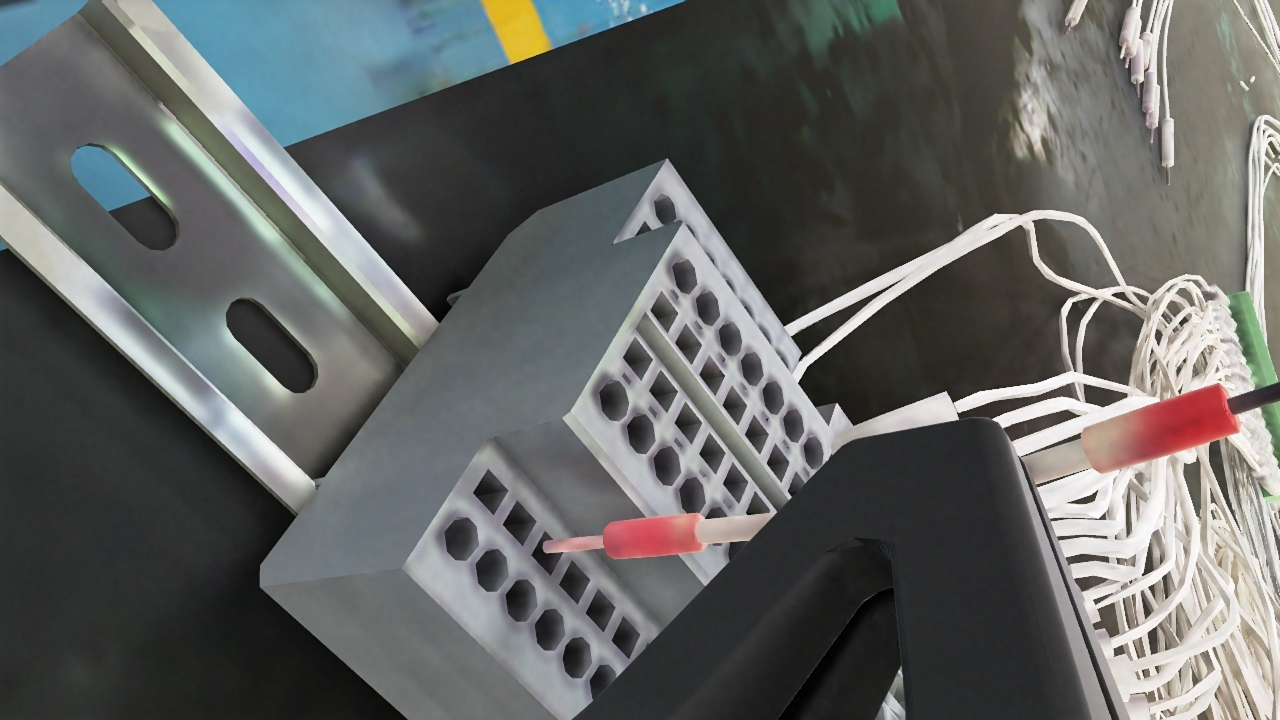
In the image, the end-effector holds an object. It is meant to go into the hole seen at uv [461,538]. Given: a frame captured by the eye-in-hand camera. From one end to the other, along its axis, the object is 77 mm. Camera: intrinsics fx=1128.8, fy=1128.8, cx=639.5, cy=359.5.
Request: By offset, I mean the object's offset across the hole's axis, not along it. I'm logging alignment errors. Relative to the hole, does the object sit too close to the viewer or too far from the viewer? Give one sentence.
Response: It sits too far from the viewer.
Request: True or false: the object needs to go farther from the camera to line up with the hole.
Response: False
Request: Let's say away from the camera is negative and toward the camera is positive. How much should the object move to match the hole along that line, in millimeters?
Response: +10.0 mm
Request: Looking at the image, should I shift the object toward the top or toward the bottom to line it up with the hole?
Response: Shift it toward the top of the image.
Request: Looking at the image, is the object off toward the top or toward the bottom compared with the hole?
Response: It's off toward the bottom of the image.
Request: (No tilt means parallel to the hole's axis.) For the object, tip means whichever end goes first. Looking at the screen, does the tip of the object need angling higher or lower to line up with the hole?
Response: Higher
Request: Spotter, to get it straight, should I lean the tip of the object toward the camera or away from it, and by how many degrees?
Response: Away from the camera, 4°
